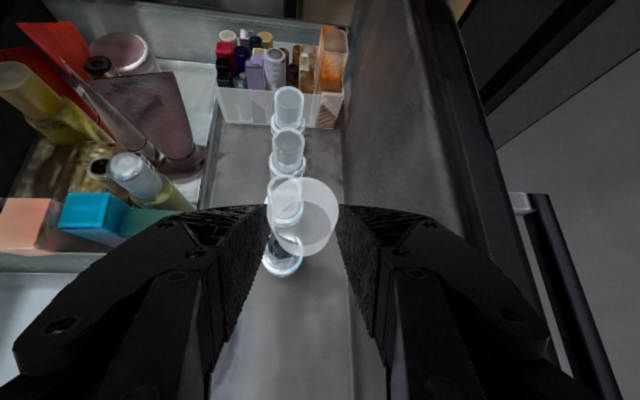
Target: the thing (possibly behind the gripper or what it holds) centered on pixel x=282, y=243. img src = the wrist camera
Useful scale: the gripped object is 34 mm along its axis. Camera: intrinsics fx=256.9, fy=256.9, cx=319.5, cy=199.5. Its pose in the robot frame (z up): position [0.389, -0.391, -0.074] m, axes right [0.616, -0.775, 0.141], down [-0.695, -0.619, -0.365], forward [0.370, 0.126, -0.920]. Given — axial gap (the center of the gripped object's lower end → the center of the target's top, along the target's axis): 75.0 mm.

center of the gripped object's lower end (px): x=303, y=227
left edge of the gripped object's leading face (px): x=274, y=227
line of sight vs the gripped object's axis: 14 degrees
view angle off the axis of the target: 12 degrees
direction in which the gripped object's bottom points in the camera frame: [-0.06, 0.34, 0.94]
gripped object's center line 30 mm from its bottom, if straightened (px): x=308, y=210
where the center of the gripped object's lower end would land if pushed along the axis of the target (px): x=295, y=251

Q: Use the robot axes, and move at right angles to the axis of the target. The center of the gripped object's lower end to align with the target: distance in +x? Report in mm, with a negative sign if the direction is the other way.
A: -2

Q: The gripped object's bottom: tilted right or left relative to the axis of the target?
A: right

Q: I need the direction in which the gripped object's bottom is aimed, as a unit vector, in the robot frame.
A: [0.08, -0.05, -1.00]

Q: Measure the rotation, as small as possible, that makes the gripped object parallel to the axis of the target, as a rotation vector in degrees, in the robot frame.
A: [3, 4, 0]

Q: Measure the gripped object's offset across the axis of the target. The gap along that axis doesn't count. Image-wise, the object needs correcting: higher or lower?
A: Higher

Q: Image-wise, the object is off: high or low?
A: Low

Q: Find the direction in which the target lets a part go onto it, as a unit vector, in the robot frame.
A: [0.00, 0.00, -1.00]

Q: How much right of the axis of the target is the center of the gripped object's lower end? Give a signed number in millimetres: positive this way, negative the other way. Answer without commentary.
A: 11

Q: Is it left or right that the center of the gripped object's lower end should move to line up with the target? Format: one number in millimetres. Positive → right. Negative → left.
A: -11
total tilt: 5 degrees
